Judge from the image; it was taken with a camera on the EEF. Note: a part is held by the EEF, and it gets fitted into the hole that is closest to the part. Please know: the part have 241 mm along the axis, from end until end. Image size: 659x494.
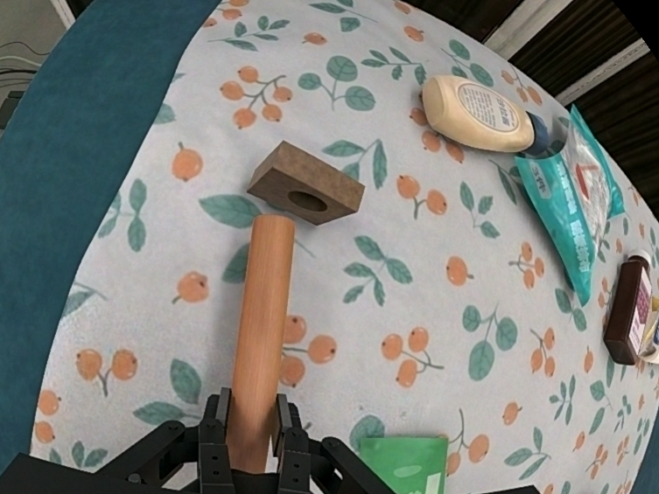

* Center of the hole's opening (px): (307, 201)
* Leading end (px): (274, 221)
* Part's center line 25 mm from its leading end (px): (270, 259)
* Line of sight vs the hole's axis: 67°
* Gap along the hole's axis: 20.8 mm
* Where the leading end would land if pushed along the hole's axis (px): (285, 192)
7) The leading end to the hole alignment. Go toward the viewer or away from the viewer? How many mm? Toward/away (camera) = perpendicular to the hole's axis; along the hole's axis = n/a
1.5 mm away
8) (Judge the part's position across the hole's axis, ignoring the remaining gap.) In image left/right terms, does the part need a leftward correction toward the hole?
No
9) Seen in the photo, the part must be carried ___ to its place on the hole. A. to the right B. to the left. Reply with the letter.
A
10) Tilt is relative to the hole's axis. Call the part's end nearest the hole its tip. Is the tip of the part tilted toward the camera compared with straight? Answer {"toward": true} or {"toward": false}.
{"toward": false}
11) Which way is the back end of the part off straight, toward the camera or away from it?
Toward the camera, by 2°.
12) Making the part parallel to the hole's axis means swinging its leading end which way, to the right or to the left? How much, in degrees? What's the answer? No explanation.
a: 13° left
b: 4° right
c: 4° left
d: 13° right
d
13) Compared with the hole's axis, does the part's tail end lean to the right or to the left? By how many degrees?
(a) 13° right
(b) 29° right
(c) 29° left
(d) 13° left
a
